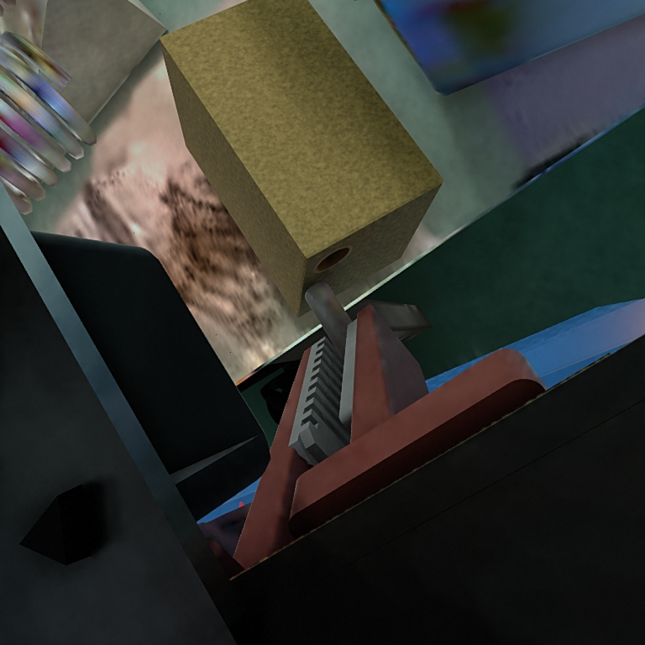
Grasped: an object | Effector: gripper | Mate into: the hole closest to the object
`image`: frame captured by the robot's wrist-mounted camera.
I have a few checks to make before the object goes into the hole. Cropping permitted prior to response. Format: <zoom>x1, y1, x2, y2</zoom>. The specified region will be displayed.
<zoom>230, 230, 370, 370</zoom>
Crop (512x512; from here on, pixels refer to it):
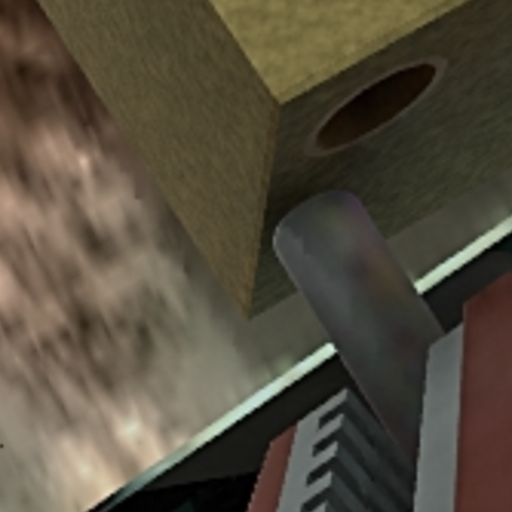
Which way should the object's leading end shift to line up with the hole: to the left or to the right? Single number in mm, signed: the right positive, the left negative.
7.4
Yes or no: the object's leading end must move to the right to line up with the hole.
yes
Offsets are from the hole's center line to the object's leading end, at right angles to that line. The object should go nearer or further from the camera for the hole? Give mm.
Nearer, 7.1 mm.
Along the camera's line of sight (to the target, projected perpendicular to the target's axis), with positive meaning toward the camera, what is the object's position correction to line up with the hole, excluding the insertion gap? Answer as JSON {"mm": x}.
{"mm": 7.1}
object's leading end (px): x=302, y=206
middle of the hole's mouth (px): x=375, y=106
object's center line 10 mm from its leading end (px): x=387, y=330
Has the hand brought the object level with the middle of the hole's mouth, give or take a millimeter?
yes
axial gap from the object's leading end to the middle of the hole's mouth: 0.7 mm
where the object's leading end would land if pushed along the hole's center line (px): x=296, y=196
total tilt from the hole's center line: 1°
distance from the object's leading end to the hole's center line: 10.2 mm
